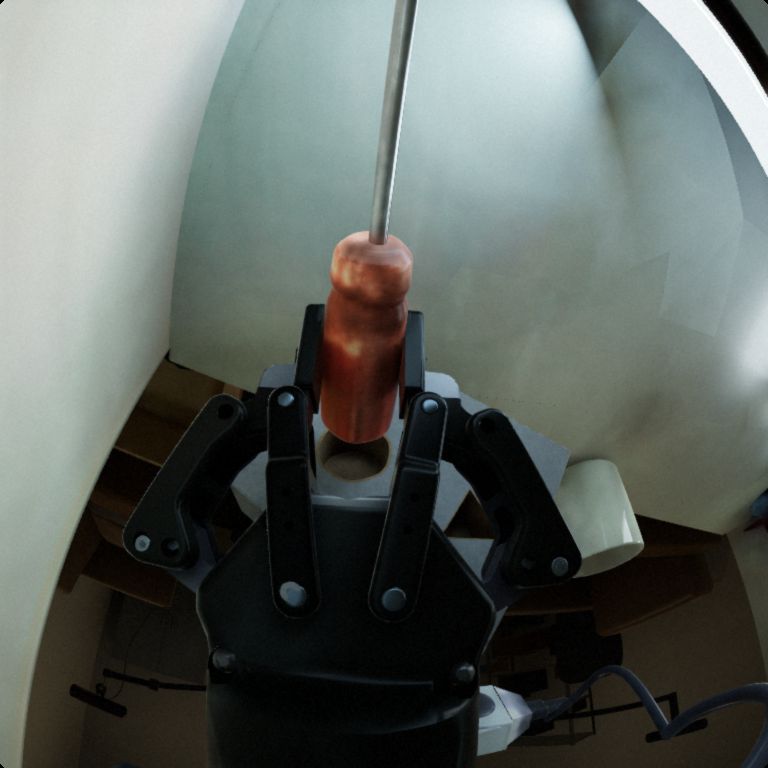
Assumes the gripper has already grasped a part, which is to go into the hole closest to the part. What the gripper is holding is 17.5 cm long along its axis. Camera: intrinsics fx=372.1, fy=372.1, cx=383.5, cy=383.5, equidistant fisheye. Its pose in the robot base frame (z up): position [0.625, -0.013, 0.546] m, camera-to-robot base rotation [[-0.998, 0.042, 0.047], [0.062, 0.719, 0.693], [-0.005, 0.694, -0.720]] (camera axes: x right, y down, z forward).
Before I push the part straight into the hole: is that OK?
Yes. It's lined up and straight, so slide it straight in.
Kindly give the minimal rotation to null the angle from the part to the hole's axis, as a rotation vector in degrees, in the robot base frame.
[1, 0, 1]
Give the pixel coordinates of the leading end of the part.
(356, 419)
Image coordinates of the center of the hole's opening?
(354, 450)
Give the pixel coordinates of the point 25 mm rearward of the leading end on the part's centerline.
(360, 381)
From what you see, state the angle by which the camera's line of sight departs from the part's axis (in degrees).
39
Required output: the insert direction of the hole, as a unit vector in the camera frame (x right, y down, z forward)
[-0.10, 0.72, 0.69]
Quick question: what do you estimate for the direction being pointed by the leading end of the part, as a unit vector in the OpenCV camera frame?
[-0.11, 0.70, 0.70]
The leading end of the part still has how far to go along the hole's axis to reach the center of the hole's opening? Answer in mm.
24.2 mm
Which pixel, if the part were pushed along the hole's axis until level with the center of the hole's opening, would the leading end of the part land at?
(354, 449)
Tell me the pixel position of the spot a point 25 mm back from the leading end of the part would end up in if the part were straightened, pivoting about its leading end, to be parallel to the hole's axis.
(359, 380)
